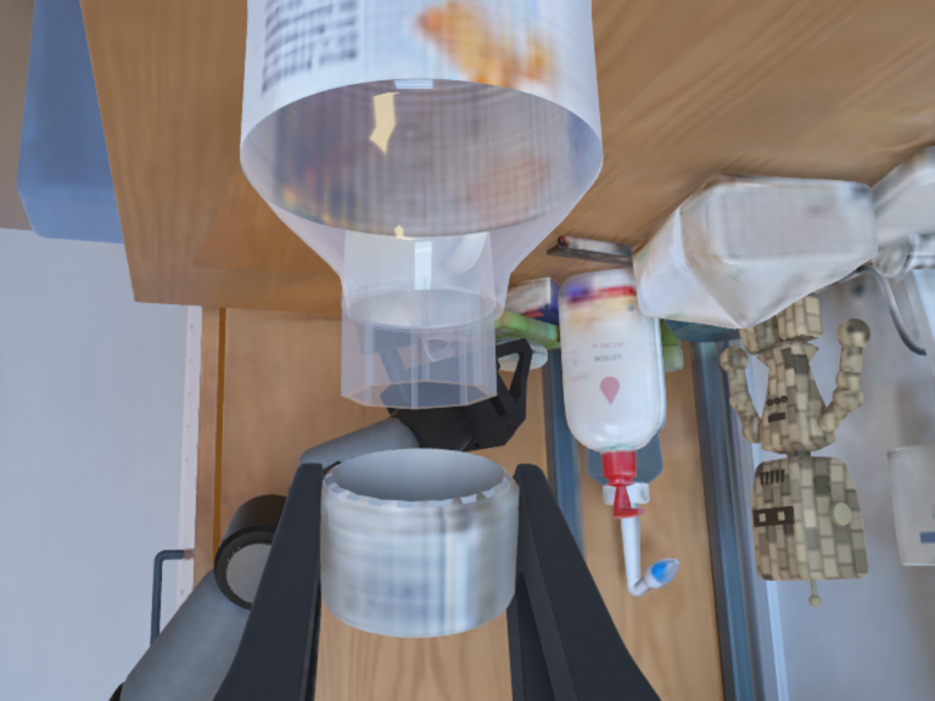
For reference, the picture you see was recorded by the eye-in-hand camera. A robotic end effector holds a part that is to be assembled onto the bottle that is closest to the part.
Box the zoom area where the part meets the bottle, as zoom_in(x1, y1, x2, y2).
zoom_in(250, 260, 610, 620)
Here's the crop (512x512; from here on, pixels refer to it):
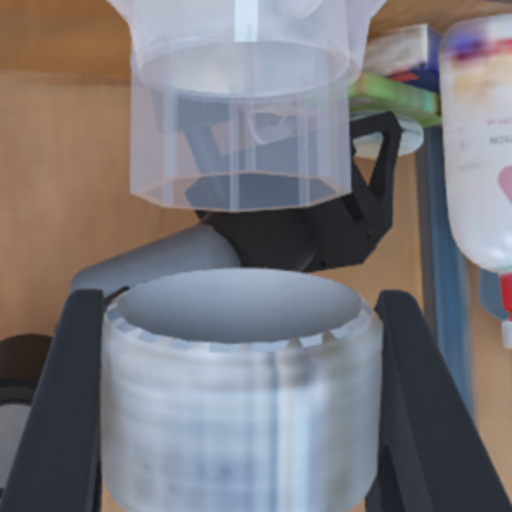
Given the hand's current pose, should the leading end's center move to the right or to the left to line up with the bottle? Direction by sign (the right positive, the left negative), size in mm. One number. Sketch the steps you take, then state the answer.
Leading end at (240, 302), bottle at (241, 192)
Gap along the axis ≈ 12.5 mm
Pushed straight on, it lands at (238, 182)
Its miss has a component of 3.0 px to the left
Scale that way ≈ 9.35 px/mm
Offset = 3.0 / 9.35 = 0.3 mm
Answer: 0.3
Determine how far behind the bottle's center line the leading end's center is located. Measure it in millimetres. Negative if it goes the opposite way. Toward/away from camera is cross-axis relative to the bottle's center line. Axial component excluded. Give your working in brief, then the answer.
Leading end at (240, 302), bottle at (241, 192)
Gap along the axis ≈ 12.5 mm
Pushed straight on, it lands at (238, 182)
Its miss has a component of 10.8 px toward the viewer
Scale that way ≈ 1.82 px/mm
Offset = 10.8 / 1.82 = 5.9 mm
Answer: -5.9
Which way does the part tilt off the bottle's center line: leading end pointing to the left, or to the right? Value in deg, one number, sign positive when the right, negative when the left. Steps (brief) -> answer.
Leading end at (240, 302)
10 mm back along its center line: (240, 394)
If it were straight, that would be at (241, 401)
The difference has a component of 1.3 px to the left
At about 9.79 px/mm, that's 1.3 / 9.79 = 0.1 mm
Its tail end leans asin(0.1 / 10) = 1° that way, so its leading end points to the right
Answer: 1
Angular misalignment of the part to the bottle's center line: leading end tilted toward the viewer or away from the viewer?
Toward
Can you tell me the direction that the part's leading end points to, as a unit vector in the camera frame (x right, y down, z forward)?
[0.01, -0.99, -0.17]
